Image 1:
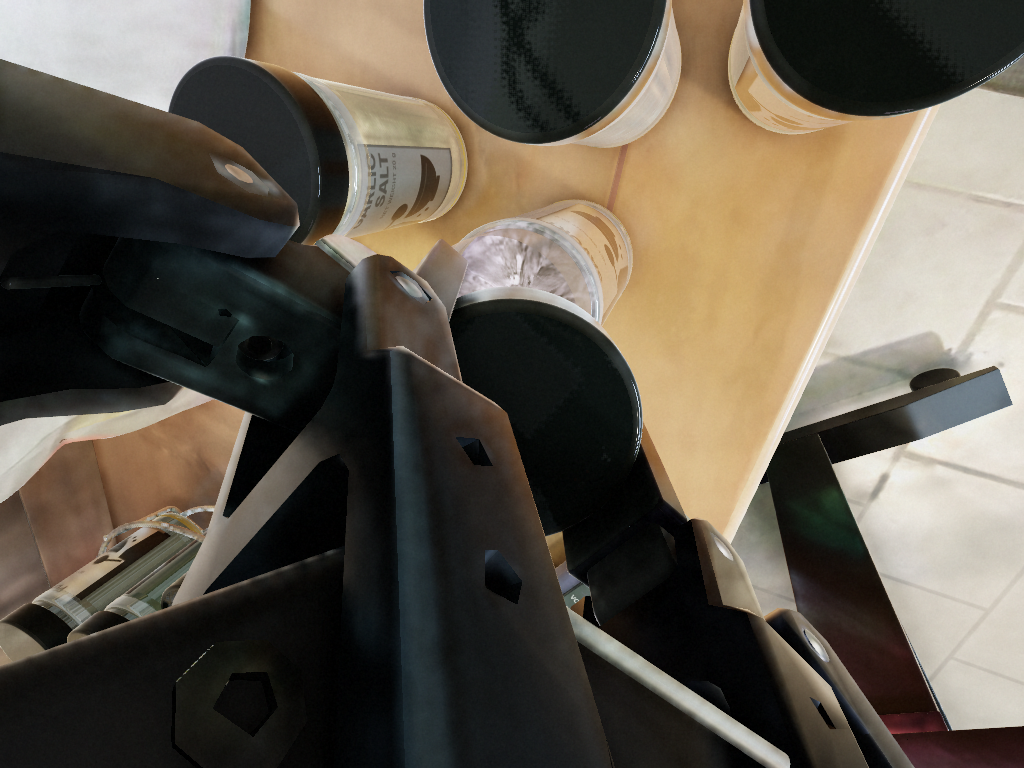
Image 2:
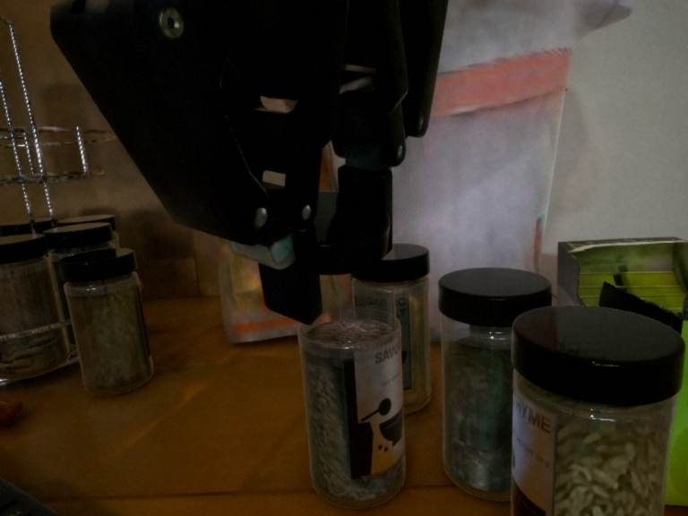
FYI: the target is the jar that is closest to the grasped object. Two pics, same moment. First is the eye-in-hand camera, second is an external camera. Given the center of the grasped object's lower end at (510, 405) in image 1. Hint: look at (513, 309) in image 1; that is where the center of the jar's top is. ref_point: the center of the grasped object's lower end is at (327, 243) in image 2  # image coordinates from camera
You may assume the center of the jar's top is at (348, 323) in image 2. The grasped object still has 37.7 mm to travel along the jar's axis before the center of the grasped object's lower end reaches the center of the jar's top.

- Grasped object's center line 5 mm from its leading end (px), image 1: (510, 415)
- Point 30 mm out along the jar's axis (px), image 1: (466, 347)
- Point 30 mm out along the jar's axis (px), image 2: (344, 254)
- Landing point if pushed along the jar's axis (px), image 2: (334, 336)
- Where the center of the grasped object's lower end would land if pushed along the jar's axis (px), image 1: (558, 343)
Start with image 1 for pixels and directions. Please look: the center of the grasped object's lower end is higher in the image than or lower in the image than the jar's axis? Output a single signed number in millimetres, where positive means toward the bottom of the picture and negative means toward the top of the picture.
7.7
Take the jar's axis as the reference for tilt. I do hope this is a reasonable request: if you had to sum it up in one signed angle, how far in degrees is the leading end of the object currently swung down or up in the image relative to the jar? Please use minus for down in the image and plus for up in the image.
-3°
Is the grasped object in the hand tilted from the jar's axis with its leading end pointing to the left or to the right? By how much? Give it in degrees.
19 degrees left
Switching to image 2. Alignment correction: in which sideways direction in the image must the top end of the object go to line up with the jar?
Left
